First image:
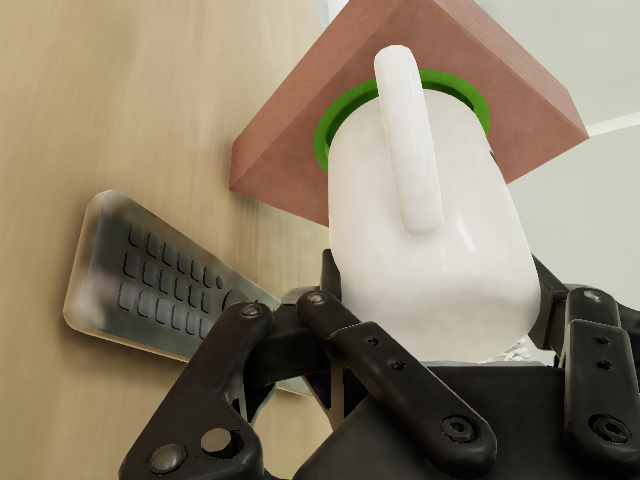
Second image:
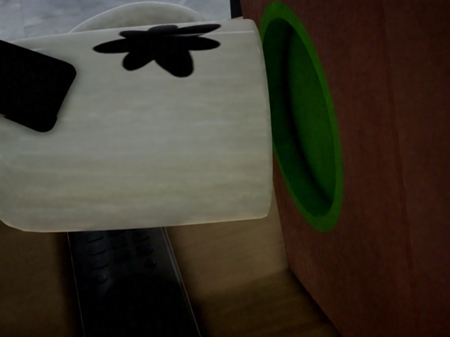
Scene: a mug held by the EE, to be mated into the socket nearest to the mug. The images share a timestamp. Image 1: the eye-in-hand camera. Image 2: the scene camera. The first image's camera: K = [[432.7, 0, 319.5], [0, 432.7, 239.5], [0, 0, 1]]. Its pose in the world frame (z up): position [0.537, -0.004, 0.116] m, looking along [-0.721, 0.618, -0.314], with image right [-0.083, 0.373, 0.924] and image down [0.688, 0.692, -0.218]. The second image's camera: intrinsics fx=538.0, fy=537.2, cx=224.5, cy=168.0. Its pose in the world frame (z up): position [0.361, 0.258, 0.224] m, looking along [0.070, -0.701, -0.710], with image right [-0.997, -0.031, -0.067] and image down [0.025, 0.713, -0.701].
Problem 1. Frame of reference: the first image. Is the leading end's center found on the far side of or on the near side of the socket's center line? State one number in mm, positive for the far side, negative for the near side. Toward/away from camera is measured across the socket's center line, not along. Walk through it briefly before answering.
The first image: leading end at (404, 157), socket at (399, 142)
The second image: leading end at (258, 119), socket at (293, 120)
Let g be the gap along the axis, d the offset away from the first image's camera, and s the offset to the right in the first image
s ≈ 1.0 mm
In the first image it looks 7.1 mm out along the axis: 0.75 g + 0.66 d = 7.1
In the second image it looks 12.2 mm out along the axis: 0.96 g - 0.18 d - 0.21 s = 12.2
Solving: g = 12.3 mm, d = -3.2 mm
So: -3.2

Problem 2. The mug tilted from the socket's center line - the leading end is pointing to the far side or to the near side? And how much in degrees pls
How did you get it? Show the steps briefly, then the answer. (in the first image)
Leading end at (404, 157)
50 mm back along its center line: (420, 237)
If it were straight, that would be at (420, 251)
The difference has a component of 11.3 px to the near side
At about 1.19 px/mm, that's 11.3 / 1.19 = 9.5 mm
Its tail end leans asin(9.5 / 50) = 11° that way, so its leading end points to the far side
So: 11° to the far side
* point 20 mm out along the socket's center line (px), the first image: (405, 174)
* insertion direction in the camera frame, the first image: [-0.03, -0.86, 0.50]
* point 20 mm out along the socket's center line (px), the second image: (241, 132)
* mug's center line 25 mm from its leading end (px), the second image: (189, 125)
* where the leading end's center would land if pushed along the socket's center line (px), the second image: (290, 112)
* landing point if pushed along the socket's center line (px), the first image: (401, 137)

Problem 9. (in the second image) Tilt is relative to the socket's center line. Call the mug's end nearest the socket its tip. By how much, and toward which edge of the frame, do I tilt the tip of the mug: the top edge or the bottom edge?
9° toward the top edge

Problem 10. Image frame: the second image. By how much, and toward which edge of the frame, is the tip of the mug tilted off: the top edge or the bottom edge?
9° toward the bottom edge
